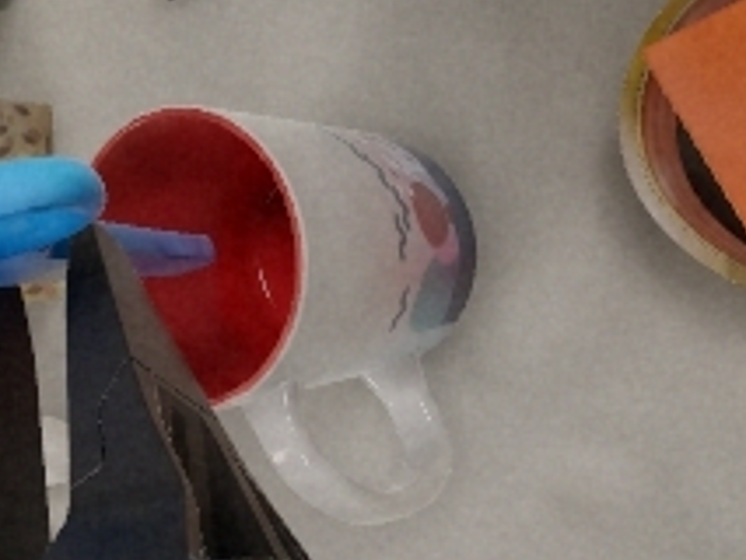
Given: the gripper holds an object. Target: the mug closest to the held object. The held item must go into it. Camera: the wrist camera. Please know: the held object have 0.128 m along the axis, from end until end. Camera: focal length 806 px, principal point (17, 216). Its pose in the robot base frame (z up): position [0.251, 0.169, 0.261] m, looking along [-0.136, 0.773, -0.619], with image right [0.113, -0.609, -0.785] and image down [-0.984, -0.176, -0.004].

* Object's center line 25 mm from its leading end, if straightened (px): (130, 258)
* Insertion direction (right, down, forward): [0.79, 0.00, 0.62]
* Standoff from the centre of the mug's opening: 0.7 mm
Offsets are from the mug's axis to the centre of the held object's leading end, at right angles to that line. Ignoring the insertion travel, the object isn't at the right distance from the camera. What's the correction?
Move it farther from the camera.
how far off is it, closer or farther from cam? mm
closer, 10.9 mm
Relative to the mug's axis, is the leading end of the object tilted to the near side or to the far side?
Far side
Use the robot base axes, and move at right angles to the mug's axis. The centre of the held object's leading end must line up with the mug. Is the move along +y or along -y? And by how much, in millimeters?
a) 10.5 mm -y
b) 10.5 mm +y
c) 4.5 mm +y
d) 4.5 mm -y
b
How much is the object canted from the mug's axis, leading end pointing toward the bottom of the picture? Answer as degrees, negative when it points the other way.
1.2
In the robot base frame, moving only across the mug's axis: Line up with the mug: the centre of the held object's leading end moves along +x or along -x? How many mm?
-x, 3.0 mm
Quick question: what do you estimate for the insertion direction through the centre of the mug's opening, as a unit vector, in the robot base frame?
[0.00, 0.00, -1.00]
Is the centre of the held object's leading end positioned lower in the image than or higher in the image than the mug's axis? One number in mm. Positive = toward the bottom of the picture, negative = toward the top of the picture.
-0.3
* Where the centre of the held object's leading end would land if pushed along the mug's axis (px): (199, 256)
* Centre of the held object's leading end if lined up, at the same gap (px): (165, 258)
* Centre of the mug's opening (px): (167, 258)
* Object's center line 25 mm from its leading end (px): (155, 255)
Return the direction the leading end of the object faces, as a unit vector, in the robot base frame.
[-0.09, 0.27, -0.96]
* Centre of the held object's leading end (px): (197, 256)
